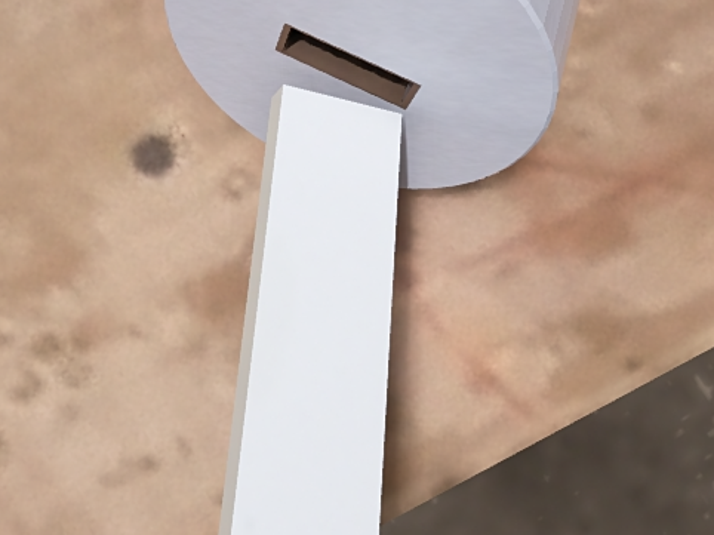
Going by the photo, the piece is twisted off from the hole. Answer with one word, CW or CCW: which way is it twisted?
CW
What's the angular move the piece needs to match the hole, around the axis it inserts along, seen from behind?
10 degrees counterclockwise
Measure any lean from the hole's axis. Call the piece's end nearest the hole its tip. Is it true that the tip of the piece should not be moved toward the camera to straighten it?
Yes
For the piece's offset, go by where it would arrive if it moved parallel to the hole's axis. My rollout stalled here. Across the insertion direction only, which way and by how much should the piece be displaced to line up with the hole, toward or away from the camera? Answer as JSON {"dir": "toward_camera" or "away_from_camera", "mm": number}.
{"dir": "toward_camera", "mm": 5}
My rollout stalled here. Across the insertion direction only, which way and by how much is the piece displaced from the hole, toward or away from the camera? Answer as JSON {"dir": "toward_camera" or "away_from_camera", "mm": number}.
{"dir": "away_from_camera", "mm": 5}
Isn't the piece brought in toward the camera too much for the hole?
No
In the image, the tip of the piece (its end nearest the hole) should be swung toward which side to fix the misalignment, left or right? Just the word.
right
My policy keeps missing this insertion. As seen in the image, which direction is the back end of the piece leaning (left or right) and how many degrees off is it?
Right, 17 degrees
